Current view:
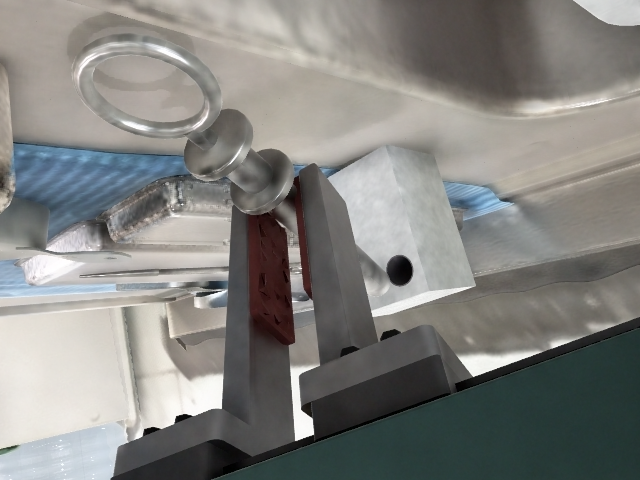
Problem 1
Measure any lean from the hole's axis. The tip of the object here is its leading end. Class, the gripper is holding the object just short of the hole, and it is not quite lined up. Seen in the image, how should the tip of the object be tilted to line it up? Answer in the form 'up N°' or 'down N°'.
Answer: up 22°
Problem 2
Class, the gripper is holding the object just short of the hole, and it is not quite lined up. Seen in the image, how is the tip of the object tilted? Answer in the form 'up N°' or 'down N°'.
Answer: down 22°
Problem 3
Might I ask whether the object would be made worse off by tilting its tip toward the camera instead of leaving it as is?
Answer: No
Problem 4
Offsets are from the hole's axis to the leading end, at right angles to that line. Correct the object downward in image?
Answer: No
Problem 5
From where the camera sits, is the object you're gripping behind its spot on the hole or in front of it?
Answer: In front
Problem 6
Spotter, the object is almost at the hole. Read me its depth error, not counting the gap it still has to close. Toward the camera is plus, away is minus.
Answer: +3 mm
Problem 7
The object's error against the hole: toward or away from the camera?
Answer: Toward
